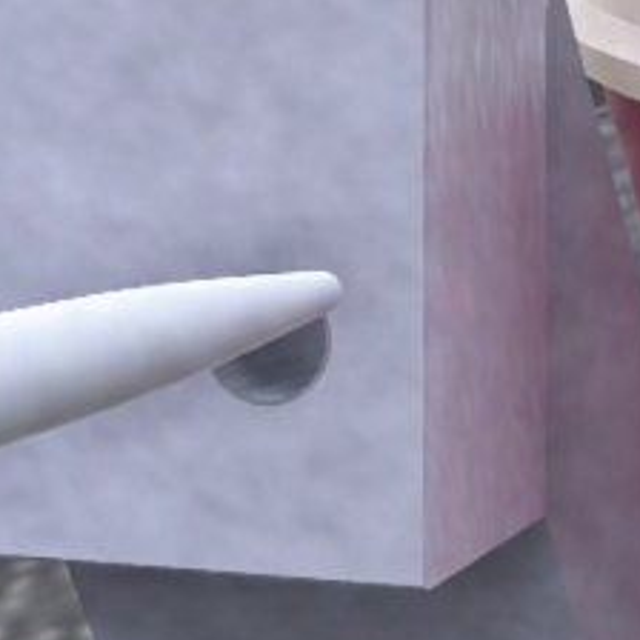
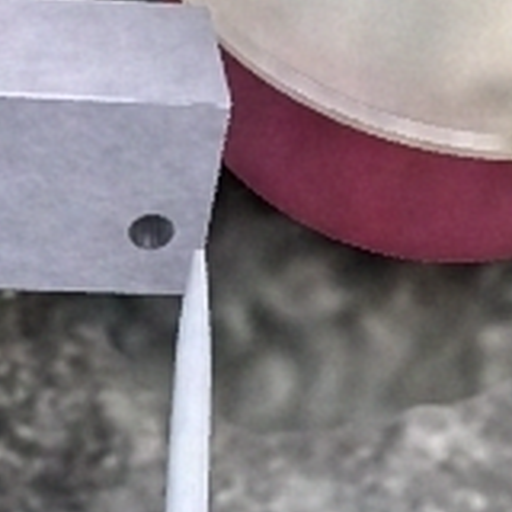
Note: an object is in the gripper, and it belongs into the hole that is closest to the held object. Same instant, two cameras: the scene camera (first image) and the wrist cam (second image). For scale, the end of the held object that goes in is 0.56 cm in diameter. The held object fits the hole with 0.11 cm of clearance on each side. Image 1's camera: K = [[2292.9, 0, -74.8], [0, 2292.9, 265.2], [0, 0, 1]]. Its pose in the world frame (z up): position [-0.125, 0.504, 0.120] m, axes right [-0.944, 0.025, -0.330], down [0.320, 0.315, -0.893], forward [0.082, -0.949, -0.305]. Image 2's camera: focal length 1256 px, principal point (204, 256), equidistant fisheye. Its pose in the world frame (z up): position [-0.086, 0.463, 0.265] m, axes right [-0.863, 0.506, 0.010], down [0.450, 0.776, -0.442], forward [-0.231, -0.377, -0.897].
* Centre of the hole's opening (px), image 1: (265, 338)
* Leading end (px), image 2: (197, 254)
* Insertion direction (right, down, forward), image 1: [0.45, -0.04, 0.89]
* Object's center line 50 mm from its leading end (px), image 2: (186, 491)
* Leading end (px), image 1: (323, 291)
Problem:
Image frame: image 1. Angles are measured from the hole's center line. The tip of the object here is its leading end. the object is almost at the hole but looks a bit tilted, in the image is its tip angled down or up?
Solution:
its tip is angled up.
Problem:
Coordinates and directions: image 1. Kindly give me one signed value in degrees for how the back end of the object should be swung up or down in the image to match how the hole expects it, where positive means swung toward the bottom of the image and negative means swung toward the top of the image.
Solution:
-2°
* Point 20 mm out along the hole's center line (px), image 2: (161, 308)
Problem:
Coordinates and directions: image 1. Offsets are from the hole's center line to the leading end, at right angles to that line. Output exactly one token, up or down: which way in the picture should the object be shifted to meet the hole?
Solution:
down
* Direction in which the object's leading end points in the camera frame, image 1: [0.57, -0.11, 0.82]
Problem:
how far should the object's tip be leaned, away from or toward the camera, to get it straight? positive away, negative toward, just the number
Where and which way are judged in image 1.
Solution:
+8°
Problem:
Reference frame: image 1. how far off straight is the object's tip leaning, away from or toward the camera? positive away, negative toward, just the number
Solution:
-8°
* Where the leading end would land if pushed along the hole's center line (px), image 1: (371, 283)
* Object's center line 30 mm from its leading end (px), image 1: (51, 365)
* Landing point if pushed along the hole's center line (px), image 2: (191, 218)
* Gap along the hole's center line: 0.0100 m
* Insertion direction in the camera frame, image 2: [-0.11, -0.65, 0.75]
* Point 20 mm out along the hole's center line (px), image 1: (148, 363)
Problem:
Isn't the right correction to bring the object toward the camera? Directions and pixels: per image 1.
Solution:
No
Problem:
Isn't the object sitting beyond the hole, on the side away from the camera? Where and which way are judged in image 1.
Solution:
No
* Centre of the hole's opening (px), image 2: (151, 231)
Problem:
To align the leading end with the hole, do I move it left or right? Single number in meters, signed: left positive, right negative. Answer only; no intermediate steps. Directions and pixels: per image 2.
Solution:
0.0075
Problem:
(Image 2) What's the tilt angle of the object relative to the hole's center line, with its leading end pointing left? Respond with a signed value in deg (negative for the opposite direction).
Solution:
-8
